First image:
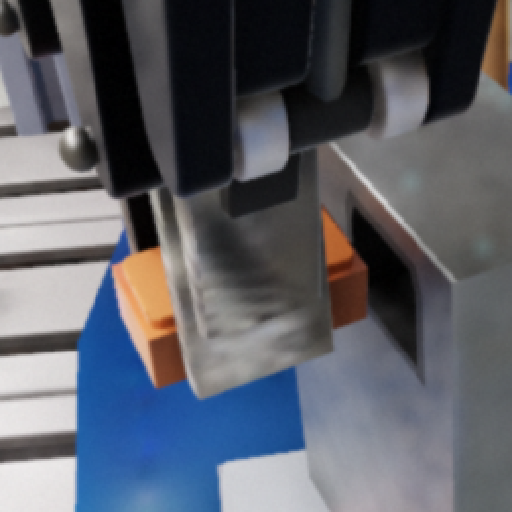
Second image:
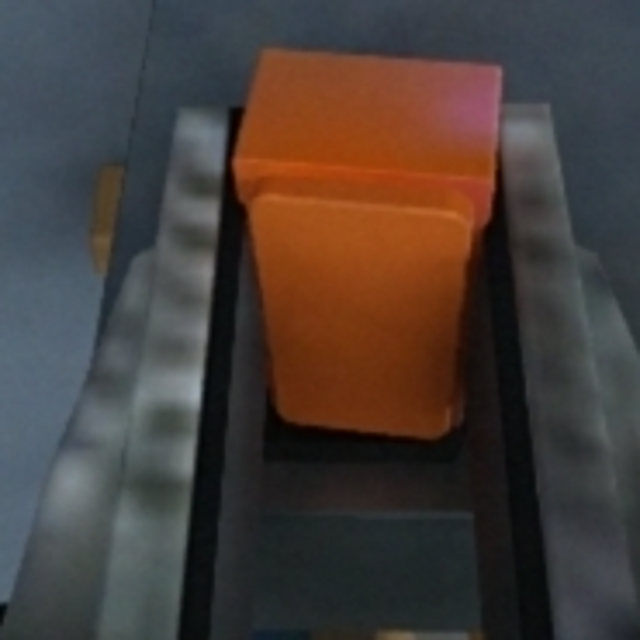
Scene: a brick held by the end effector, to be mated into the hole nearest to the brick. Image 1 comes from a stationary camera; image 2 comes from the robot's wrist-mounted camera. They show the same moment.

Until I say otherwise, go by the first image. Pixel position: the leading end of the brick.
(344, 254)
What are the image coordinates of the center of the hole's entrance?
(383, 283)
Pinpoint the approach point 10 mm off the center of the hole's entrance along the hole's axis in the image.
(319, 304)
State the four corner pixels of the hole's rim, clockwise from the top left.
(350, 199), (414, 276), (417, 368), (356, 289)
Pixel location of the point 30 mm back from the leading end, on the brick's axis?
(144, 318)
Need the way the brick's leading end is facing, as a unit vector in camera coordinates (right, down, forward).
[0.91, -0.31, 0.29]
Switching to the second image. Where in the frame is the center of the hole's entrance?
(326, 357)
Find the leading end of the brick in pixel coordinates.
(370, 376)
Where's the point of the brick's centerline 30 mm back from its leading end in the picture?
(368, 140)
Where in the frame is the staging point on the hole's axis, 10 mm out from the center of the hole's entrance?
(324, 294)
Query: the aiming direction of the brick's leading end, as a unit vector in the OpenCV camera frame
[0.04, 0.63, 0.78]
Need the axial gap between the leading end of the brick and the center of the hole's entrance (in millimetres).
4.1 mm
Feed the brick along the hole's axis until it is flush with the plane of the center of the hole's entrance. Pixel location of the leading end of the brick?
(369, 399)
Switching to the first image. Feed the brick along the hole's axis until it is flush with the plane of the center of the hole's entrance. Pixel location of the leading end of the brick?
(370, 245)
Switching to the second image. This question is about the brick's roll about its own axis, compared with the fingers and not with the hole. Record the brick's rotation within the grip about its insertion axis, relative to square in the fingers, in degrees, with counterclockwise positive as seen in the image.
-7°
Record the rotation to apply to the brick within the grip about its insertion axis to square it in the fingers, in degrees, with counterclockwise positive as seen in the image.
+7°
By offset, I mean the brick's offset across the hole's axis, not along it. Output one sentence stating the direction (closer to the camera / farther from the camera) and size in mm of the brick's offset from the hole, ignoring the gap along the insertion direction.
The brick is 4.2 mm closer to the camera.
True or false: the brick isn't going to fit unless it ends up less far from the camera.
False
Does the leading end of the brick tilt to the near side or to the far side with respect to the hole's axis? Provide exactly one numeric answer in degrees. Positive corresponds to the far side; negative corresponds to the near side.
1
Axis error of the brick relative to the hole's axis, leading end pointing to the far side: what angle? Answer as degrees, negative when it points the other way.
1
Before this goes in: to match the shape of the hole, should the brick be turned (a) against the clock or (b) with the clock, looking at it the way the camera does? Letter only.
a
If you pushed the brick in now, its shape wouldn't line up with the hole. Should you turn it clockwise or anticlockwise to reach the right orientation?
Turn it anticlockwise.
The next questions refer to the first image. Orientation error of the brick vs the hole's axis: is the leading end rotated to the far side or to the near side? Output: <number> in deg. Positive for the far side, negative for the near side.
1
